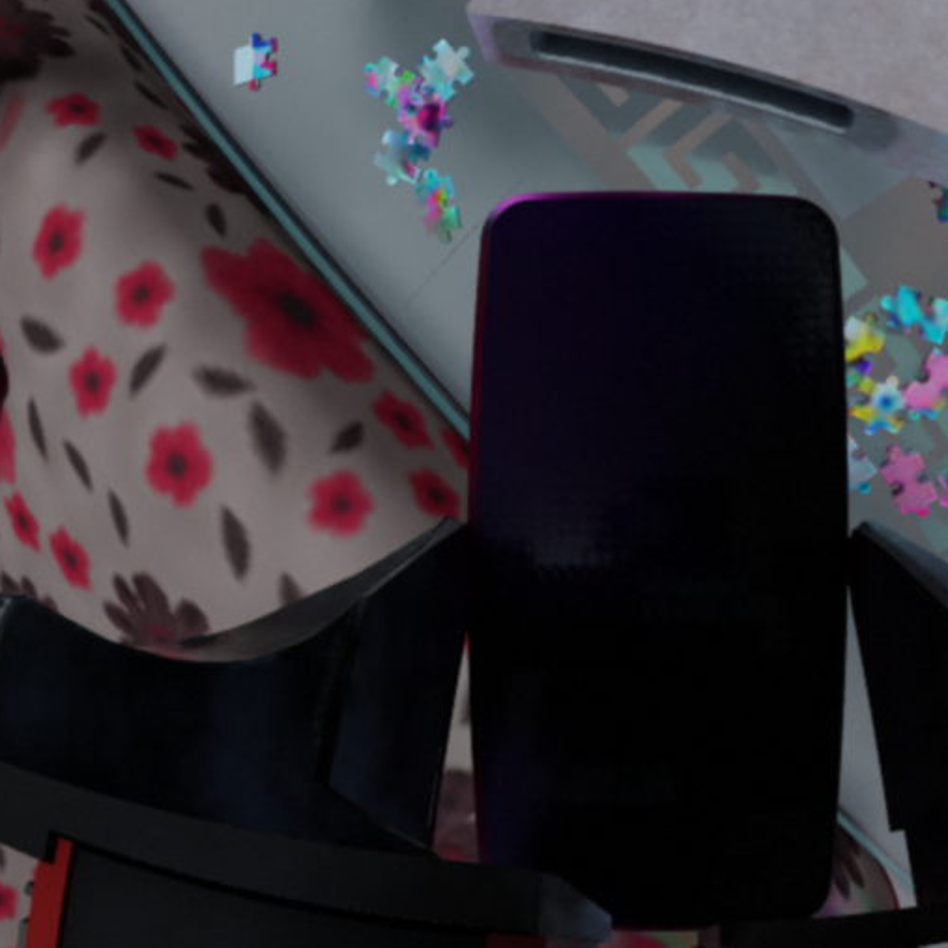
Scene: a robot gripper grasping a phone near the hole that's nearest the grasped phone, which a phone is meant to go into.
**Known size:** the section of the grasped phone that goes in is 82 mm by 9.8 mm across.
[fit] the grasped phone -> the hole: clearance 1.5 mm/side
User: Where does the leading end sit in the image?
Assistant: (661, 195)
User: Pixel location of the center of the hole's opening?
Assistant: (687, 75)
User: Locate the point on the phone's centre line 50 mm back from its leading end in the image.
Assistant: (659, 405)
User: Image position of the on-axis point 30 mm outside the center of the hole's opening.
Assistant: (651, 171)
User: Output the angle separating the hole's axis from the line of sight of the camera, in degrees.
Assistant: 56°
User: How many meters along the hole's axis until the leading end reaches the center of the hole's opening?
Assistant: 0.036 m
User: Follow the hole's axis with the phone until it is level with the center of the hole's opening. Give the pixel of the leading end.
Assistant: (704, 78)
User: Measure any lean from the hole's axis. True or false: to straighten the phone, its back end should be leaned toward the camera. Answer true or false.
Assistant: false
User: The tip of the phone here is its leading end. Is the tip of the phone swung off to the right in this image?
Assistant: No.
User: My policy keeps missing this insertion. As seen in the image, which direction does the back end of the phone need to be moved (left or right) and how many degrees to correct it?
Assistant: Left, 16 degrees
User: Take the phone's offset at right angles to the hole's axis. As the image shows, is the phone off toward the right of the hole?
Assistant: Yes
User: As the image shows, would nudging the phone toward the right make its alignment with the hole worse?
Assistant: Yes
